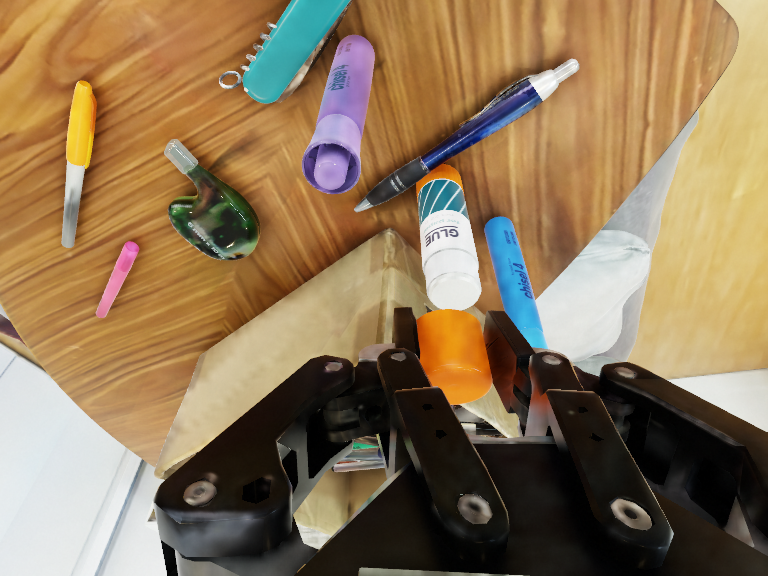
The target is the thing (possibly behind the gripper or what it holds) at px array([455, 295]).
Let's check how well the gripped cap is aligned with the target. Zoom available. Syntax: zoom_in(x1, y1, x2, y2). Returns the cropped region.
zoom_in(330, 210, 530, 410)
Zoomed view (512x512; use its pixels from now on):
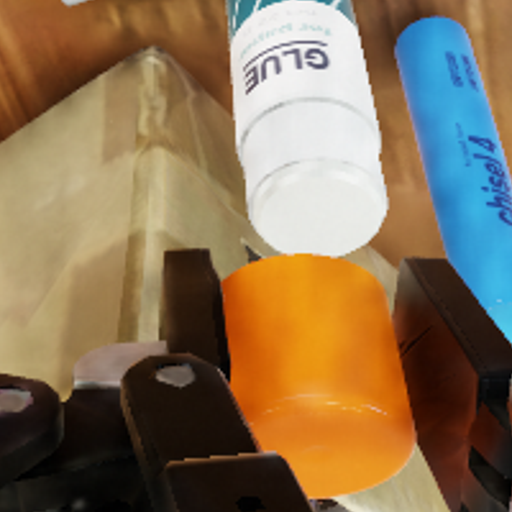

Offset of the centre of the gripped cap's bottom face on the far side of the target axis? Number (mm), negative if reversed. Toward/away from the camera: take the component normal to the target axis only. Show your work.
Leading end at (296, 309), target at (320, 220)
Gap along the axis ≈ 28.6 mm
Pushed straight on, it lands at (283, 181)
Its miss has a component of 42.4 px closer to the camera
Scale that way ≈ 4.08 px/mm
Offset = 42.4 / 4.08 = 10.4 mm
=> -10.4

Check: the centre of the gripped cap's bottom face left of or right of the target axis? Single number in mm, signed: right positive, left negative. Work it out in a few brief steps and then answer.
Leading end at (296, 309), target at (320, 220)
Gap along the axis ≈ 28.6 mm
Pushed straight on, it lands at (283, 181)
Its miss has a component of 32.0 px left
Scale that way ≈ 5.78 px/mm
Offset = 32.0 / 5.78 = 5.5 mm
=> -5.5

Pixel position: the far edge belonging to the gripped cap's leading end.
(303, 360)

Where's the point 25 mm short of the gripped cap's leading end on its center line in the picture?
(312, 454)

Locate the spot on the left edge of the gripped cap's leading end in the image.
(206, 319)

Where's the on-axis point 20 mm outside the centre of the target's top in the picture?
(331, 306)

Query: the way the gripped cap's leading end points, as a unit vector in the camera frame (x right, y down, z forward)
[0.01, -0.73, 0.68]

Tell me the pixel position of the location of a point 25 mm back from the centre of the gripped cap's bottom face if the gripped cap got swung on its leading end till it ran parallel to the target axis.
(310, 449)
